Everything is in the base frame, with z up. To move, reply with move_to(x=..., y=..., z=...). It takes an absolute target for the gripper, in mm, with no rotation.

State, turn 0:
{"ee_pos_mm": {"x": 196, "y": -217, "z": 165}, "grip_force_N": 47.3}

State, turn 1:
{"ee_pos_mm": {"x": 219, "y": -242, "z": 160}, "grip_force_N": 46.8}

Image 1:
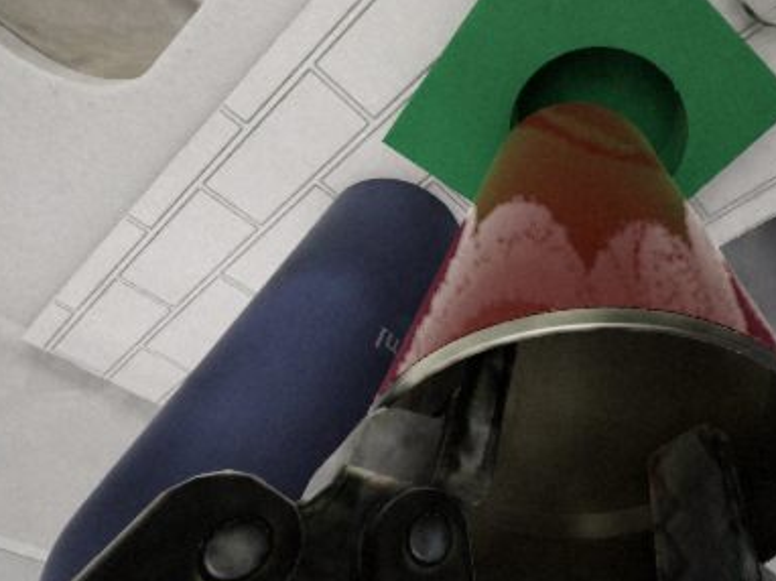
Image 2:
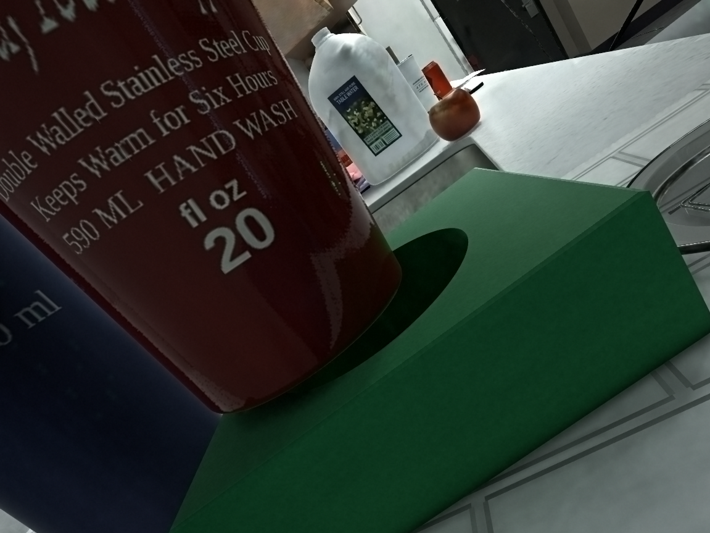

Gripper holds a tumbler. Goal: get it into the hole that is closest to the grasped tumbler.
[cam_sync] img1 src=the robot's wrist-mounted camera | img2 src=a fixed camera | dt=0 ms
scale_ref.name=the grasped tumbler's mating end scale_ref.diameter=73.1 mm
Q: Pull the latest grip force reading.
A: 46.8 N

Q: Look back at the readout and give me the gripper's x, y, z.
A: {"x": 219, "y": -242, "z": 160}

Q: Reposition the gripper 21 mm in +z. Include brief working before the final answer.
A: Now at {"x": 219, "y": -242, "z": 160}
Move by {"x": 0, "y": 0, "z": 21}
x: 219 + 0 = 219
y: -242 + 0 = -242
z: 160 + 21 = 181
Final answer: move_to(x=219, y=-242, z=181)
